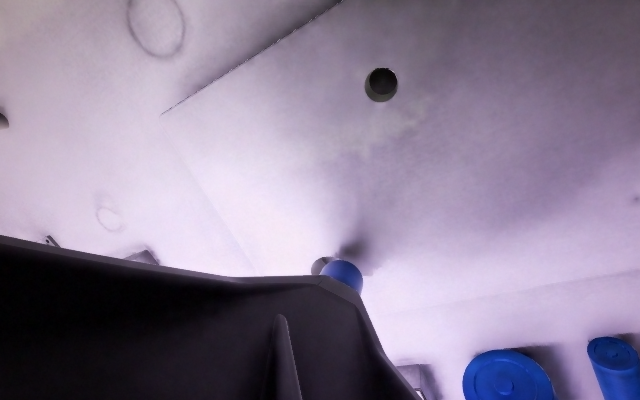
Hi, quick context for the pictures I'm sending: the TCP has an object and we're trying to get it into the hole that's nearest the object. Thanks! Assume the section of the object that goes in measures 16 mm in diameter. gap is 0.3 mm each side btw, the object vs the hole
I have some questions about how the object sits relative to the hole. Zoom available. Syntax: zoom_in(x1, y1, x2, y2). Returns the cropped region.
zoom_in(280, 200, 400, 320)
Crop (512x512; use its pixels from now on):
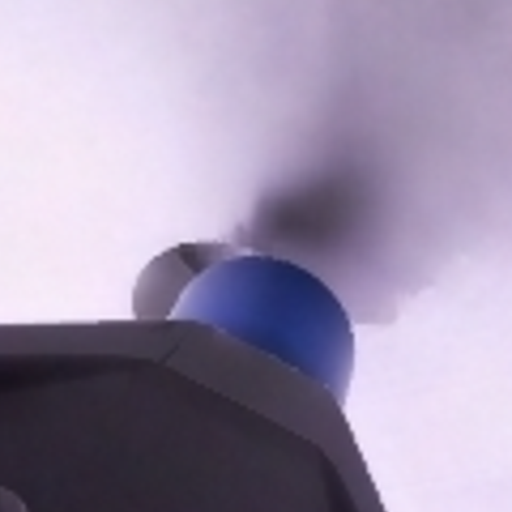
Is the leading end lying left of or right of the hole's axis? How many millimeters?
4 mm right
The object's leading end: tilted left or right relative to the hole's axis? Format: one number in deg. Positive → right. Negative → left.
4
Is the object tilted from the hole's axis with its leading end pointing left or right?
Right
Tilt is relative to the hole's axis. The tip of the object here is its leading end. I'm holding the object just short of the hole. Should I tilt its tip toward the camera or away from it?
Toward the camera.
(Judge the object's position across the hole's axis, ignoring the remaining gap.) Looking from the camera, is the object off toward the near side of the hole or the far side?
Near side
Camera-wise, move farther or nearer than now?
Farther
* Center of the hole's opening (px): (220, 317)
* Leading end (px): (262, 342)
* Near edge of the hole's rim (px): (238, 247)
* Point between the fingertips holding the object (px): (179, 462)
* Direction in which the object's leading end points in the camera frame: [0.24, -0.18, 0.95]
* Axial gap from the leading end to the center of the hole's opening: 8 mm
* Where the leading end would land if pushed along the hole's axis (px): (276, 286)
